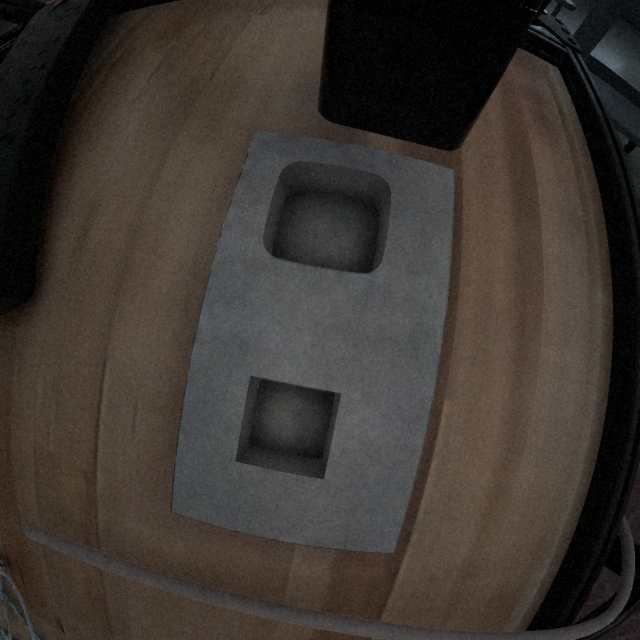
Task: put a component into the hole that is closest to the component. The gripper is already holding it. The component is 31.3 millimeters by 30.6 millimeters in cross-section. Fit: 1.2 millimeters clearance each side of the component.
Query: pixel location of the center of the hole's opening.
(329, 212)
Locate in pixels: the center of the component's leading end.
(392, 99)
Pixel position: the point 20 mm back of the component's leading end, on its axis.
(416, 22)
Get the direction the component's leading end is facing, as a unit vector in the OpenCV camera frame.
[-0.08, 0.28, 0.96]
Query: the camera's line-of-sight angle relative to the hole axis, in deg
27 degrees
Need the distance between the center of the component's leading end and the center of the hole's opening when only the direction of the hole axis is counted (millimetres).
30.4 mm
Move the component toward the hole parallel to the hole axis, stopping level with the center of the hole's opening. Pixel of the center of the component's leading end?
(371, 171)
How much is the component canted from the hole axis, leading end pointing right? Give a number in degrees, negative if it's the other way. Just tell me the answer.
-1
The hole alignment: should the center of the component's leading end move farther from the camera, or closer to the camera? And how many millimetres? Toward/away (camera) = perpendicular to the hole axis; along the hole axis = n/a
closer, 17.1 mm
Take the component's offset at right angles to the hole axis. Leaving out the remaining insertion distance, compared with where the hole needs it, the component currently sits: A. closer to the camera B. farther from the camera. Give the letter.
B
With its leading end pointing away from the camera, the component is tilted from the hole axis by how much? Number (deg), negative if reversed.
-9
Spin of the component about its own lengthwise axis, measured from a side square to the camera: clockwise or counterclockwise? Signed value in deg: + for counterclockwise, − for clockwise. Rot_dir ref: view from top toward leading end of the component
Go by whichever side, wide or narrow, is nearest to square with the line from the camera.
7
